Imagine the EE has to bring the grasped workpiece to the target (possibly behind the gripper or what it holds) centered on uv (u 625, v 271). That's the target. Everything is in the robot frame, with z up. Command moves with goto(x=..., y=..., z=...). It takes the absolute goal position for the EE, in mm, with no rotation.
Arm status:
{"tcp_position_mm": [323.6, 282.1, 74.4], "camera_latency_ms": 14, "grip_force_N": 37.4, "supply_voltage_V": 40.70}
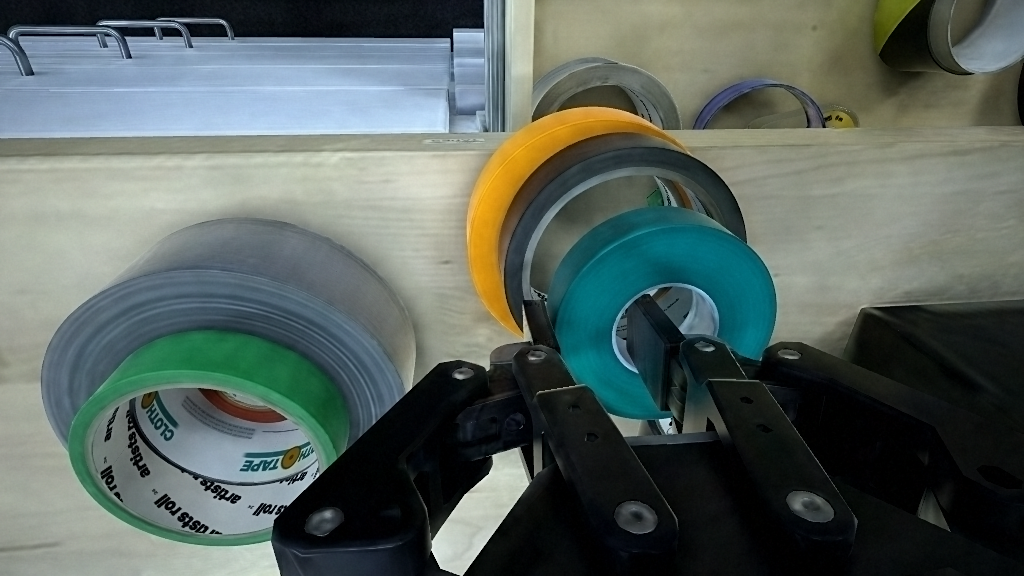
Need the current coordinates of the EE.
[323.6, 282.1, 74.4]

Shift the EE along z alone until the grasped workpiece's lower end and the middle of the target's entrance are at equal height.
goto(x=323.6, y=282.1, z=57.1)

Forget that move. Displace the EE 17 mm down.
goto(x=323.6, y=282.1, z=57.4)
